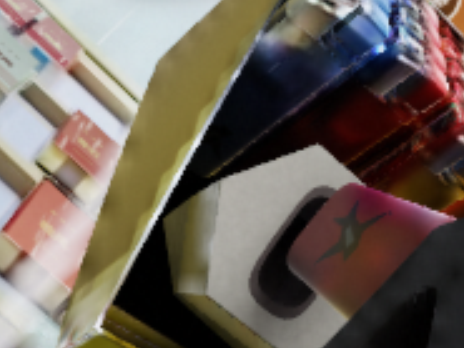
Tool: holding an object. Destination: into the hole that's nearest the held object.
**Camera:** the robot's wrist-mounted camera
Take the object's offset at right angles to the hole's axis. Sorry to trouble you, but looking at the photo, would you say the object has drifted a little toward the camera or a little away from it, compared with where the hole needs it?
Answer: away
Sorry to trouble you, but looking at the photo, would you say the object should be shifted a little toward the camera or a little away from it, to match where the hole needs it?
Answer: toward
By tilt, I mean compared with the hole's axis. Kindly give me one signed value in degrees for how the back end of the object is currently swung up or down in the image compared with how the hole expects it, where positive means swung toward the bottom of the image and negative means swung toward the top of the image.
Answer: +15°
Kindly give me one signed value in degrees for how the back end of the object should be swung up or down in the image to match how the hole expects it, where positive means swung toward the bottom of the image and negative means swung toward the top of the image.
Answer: -15°
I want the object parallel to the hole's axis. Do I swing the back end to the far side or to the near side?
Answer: Far side
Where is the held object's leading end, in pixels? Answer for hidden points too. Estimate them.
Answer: x=328, y=230
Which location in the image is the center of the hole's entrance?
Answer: x=306, y=251
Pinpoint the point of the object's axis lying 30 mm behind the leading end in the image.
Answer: x=385, y=263
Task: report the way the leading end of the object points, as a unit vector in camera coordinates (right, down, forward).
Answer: [-0.35, -0.14, 0.93]
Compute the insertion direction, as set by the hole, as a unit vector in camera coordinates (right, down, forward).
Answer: [-0.40, 0.13, 0.91]
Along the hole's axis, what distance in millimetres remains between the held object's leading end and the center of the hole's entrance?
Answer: 6 mm
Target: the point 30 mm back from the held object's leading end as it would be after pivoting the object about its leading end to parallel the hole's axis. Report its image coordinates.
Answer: x=394, y=217
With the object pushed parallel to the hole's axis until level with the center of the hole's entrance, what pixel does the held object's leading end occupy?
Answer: x=318, y=231
